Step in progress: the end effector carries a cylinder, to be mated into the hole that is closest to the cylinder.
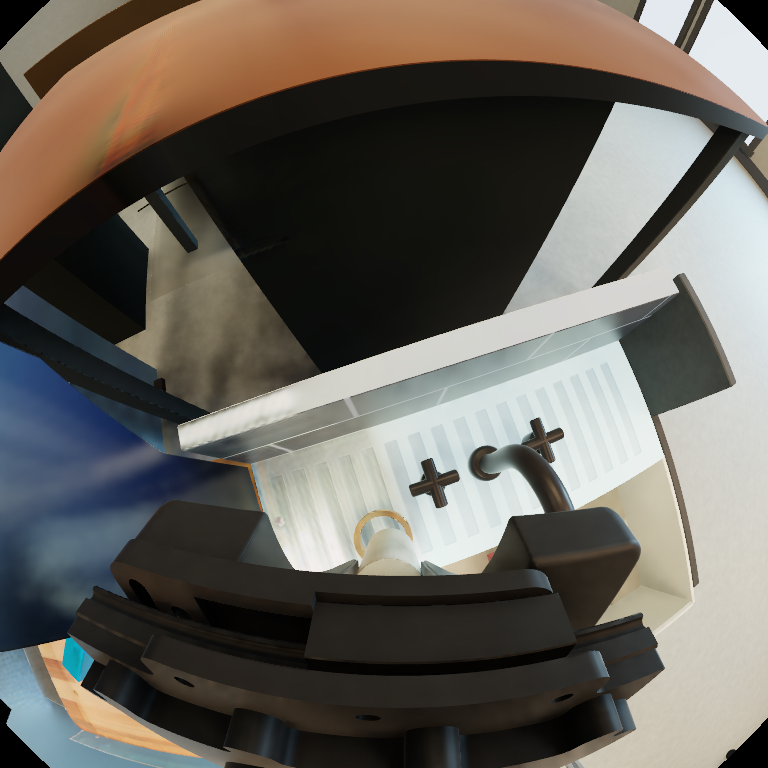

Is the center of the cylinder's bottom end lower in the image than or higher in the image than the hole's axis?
Lower

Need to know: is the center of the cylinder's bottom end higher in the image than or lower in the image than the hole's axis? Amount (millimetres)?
Lower, 4.5 mm

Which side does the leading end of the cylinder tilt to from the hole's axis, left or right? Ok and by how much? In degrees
0°

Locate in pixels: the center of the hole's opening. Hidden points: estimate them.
(383, 539)

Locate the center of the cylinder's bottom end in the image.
(390, 550)

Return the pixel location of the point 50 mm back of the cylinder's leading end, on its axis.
(389, 569)

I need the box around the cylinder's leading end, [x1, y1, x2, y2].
[367, 528, 413, 571]

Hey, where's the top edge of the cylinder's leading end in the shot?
(390, 527)

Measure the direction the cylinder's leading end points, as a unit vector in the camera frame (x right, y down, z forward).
[0.02, 0.27, 0.96]

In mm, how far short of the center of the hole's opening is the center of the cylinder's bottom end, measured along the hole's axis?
Unclear from nearly end-on: roughly 2 to 27 mm. A side view would help.

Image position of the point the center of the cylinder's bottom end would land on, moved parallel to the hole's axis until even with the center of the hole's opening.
(390, 545)
